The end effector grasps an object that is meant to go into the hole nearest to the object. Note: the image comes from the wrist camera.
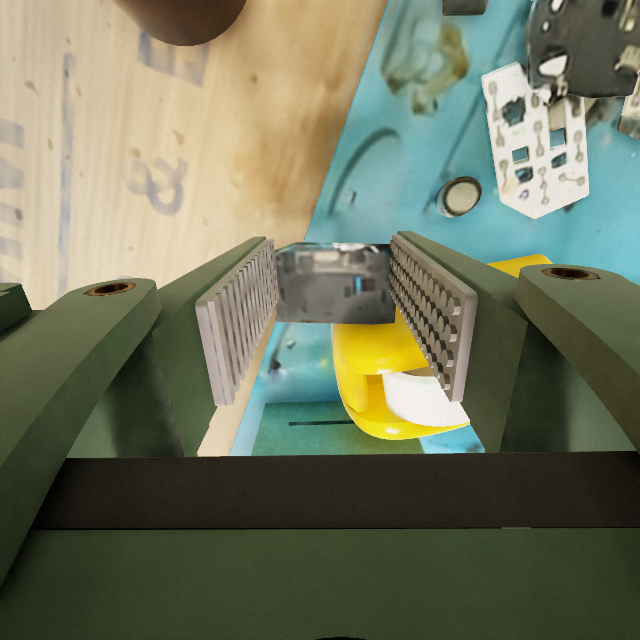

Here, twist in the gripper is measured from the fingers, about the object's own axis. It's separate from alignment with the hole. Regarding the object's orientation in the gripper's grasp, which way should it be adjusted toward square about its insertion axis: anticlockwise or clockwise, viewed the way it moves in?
Anticlockwise

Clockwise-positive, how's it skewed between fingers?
+6°

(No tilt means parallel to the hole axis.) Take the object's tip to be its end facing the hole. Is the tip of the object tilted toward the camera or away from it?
away

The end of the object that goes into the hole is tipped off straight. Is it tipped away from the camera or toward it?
away

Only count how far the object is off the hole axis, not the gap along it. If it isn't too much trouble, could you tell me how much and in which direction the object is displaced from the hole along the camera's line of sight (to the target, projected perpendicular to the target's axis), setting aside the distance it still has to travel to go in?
12 mm toward the camera

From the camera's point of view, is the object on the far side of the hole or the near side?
The near side

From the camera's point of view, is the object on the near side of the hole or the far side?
The near side.

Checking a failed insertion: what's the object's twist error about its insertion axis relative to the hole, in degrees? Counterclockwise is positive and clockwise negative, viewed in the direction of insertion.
-7°

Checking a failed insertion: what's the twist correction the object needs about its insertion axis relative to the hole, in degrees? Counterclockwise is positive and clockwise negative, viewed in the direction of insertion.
7°
